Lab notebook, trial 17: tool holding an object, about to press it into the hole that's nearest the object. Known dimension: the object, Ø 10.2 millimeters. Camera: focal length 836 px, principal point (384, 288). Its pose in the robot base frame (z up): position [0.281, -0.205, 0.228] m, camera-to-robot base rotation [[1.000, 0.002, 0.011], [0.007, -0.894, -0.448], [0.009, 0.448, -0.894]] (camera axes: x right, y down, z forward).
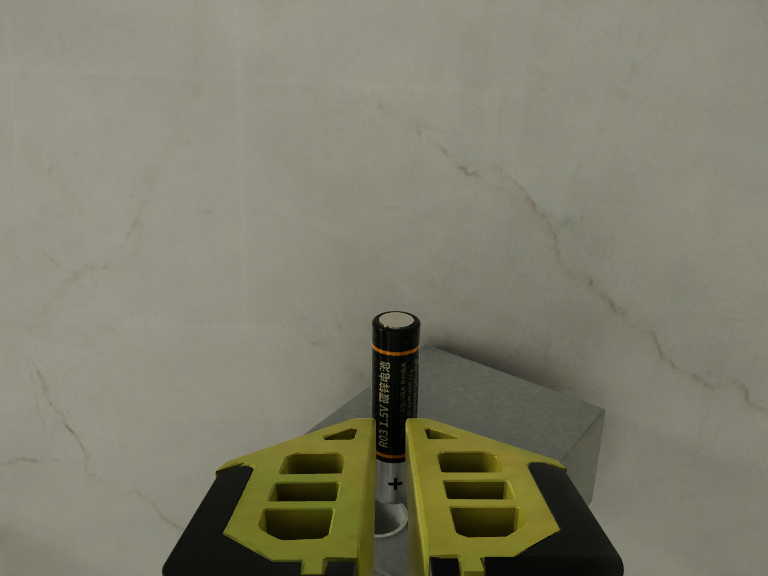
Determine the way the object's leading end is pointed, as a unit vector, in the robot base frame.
[-0.01, -1.00, 0.06]

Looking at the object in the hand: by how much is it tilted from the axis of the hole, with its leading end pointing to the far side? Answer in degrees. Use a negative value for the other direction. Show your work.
Leading end at (392, 495)
30 mm back along its center line: (394, 381)
If it were straight, that would be at (393, 385)
The difference has a component of 4.5 px to the far side
At about 2.58 px/mm, that's 4.5 / 2.58 = 1.7 mm
Its tail end leans asin(1.7 / 30) = 3° that way, so its leading end points to the near side
=> -3

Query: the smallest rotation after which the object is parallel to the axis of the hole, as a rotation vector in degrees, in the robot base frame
[3, 0, 1]

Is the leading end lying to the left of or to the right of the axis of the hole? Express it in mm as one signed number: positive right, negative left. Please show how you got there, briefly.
Leading end at (392, 495), hole at (377, 515)
Gap along the axis ≈ 5.8 mm
Pushed straight in, it lands at (391, 515)
Its miss has a component of 14.5 px right
Scale that way ≈ 4.32 px/mm
Offset = 14.5 / 4.32 = 3.4 mm
=> 3.4
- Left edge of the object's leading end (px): (370, 495)
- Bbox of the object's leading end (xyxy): [370, 482, 413, 509]
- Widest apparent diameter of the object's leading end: 44 px
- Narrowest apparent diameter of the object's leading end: 27 px
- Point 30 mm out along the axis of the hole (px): (377, 407)
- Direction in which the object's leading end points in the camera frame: [-0.02, 0.92, 0.40]
